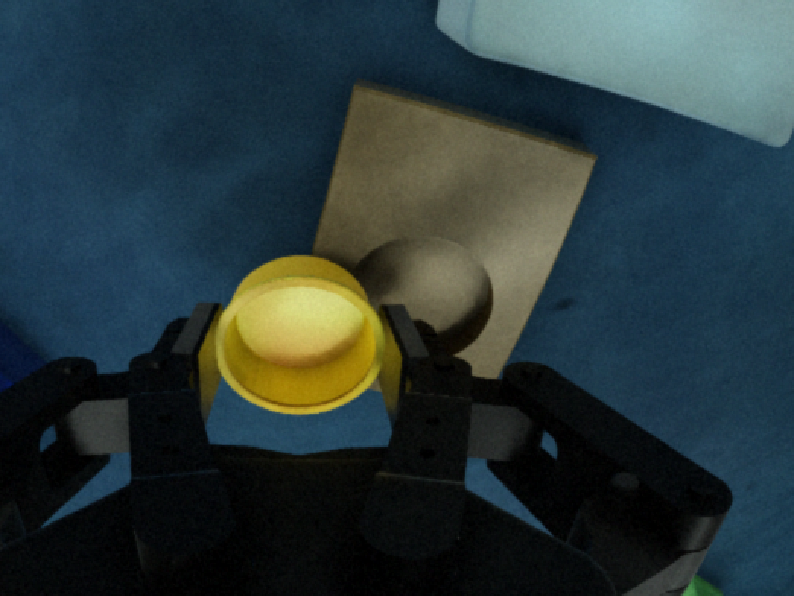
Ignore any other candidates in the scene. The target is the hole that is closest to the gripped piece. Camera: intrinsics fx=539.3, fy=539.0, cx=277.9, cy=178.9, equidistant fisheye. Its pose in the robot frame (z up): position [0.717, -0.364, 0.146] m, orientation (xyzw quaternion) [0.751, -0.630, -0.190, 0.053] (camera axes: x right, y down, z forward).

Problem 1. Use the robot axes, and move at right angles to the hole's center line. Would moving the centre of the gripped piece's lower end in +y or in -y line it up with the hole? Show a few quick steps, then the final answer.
Move right ≈ 35.0 mm, along [0.07, -1.00, 0.00]
Move away from the camera ≈ -4.8 mm, along [-1.00, -0.07, 0.00]
y: 35.0 × -1.0 + -4.8 × -0.07 = -34.7 mm
=> -y
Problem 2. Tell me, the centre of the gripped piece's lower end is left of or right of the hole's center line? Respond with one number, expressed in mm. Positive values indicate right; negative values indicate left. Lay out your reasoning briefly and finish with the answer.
Leading end at x=300, y=315, hole at x=418, y=304
Gap along the axis ≈ 8.6 mm
Pushed straight in, it lands at x=305, y=300
Its miss has a component of 113.0 px left
Scale that way ≈ 3.23 px/mm
Offset = 113.0 / 3.23 = 35.0 mm
=> -35.0
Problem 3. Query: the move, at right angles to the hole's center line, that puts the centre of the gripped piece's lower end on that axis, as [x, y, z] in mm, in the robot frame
[7.4, -34.6, 0.0]
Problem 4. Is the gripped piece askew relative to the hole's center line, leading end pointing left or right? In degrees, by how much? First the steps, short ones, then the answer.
Leading end at x=300, y=315
10 mm back along its center line: x=299, y=334
If it were straight, that would be at x=293, y=334
The difference has a component of 6.2 px right
At about 3.5 px/mm, that's 6.2 / 3.5 = 1.8 mm
Its tail end leans asin(1.8 / 10) = 10° that way, so its leading end points left
=> Left, 10°
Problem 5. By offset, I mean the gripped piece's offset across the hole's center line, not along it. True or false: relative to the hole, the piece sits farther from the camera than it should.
True
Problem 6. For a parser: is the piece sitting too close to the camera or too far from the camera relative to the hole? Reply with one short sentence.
It is too far from the camera.
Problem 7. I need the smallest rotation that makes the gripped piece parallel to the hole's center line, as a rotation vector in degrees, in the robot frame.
[-10, -2, 0]
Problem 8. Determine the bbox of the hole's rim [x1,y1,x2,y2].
[343, 235, 493, 363]
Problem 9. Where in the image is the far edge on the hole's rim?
x=405, y=363
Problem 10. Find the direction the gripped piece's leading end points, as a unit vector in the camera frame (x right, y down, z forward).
[0.04, -0.32, 0.95]
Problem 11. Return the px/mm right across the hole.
3.2
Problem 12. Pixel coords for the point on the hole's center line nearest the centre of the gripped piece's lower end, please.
x=418, y=319
